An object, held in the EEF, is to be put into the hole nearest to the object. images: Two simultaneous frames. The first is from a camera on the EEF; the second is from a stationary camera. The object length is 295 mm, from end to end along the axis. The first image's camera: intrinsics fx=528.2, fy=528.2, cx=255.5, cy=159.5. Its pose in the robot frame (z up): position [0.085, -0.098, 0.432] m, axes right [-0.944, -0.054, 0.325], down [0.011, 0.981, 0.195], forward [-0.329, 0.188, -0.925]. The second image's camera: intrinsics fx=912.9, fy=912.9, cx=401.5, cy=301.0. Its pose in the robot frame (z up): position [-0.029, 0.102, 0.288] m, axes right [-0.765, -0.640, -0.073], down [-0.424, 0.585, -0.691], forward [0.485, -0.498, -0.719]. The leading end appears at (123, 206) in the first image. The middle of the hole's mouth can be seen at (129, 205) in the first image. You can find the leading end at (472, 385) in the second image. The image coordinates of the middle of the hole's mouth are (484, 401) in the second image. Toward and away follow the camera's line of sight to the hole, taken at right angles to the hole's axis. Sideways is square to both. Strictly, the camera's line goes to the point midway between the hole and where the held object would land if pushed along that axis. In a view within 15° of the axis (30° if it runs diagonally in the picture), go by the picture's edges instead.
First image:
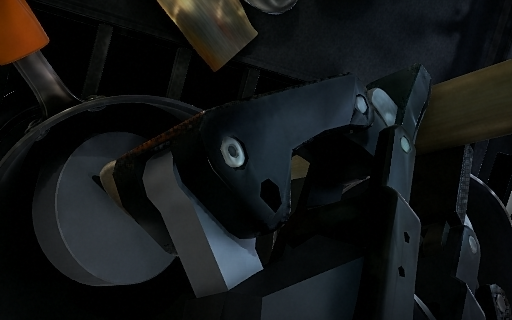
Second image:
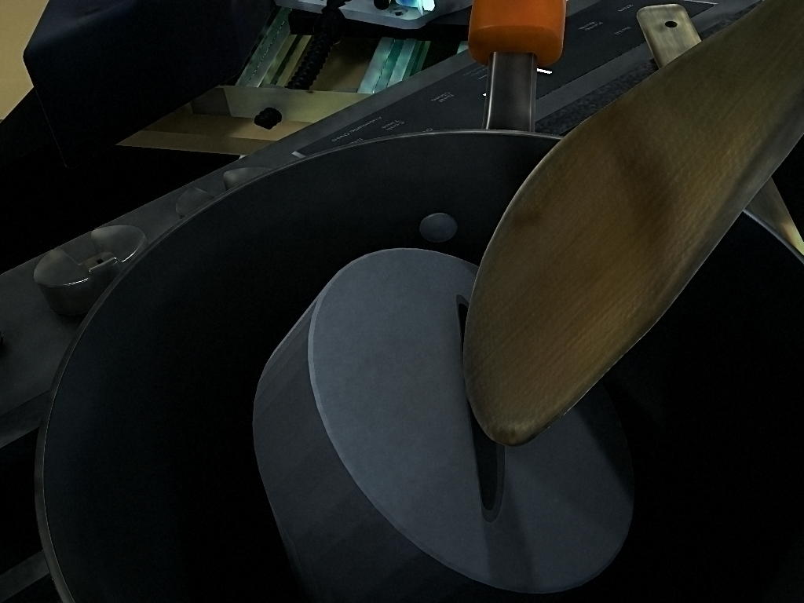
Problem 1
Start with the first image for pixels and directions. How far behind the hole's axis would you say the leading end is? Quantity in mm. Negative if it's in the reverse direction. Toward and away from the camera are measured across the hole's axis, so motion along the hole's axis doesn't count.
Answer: -4.6
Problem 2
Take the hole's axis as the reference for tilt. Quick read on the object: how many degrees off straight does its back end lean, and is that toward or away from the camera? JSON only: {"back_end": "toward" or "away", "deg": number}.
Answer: {"back_end": "toward", "deg": 3}
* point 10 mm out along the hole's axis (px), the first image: (138, 203)
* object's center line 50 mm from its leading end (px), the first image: (169, 194)
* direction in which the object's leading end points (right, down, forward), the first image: [-0.67, 0.20, 0.71]
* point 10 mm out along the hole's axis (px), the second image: (509, 379)
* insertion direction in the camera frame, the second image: [-0.52, 0.58, 0.63]
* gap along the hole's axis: 0.6 mm
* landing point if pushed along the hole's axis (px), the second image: (471, 386)
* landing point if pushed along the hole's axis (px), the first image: (122, 206)
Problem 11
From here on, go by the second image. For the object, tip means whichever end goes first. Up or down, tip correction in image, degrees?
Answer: Up 3°
